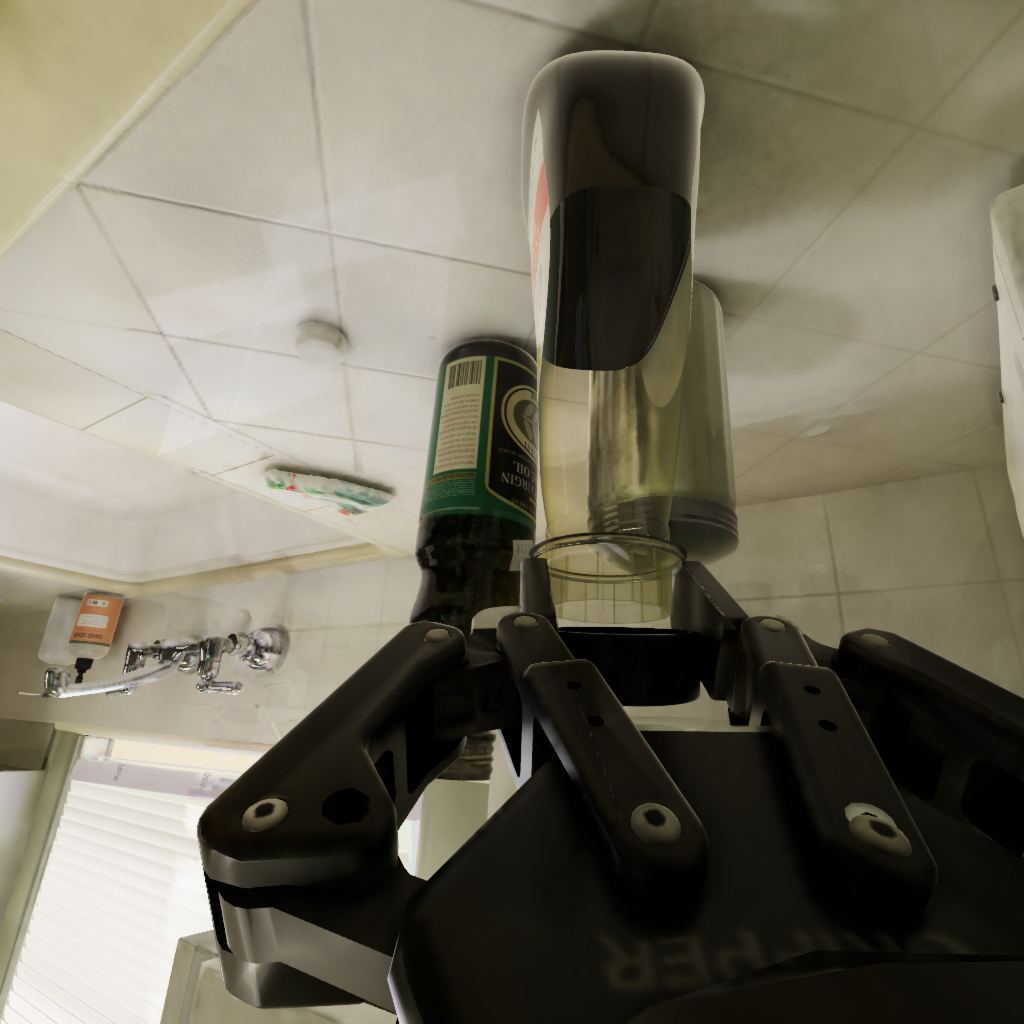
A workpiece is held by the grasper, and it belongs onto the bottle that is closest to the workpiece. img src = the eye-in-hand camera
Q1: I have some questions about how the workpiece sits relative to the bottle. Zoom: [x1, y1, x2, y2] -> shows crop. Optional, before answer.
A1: [530, 530, 790, 790]
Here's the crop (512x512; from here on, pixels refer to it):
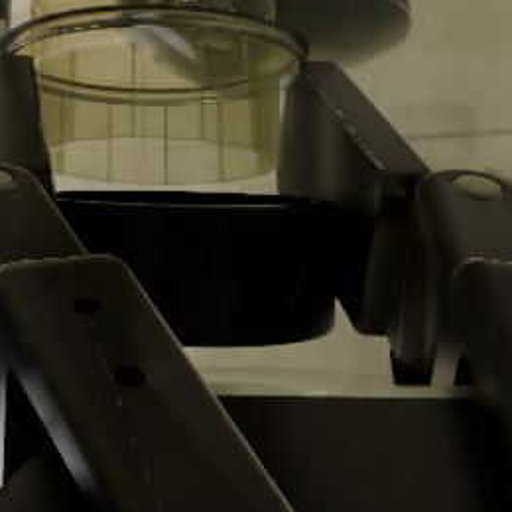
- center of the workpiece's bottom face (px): (175, 196)
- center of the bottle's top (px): (150, 163)
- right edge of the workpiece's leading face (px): (335, 200)
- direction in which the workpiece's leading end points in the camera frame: [0.02, -0.99, 0.15]
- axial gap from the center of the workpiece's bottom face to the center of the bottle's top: 5.3 mm
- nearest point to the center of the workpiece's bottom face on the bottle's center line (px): (150, 201)
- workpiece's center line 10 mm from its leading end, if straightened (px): (176, 274)
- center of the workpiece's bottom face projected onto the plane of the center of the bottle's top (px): (174, 156)
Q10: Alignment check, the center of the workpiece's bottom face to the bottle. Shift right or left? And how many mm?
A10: 3.2 mm left
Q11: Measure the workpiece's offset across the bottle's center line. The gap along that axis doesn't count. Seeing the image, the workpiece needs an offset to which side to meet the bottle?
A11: The left
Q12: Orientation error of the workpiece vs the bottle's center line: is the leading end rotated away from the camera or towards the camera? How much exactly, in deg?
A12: 12° towards
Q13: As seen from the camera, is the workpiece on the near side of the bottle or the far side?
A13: near
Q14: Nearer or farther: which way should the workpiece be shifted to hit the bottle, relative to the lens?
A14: Farther
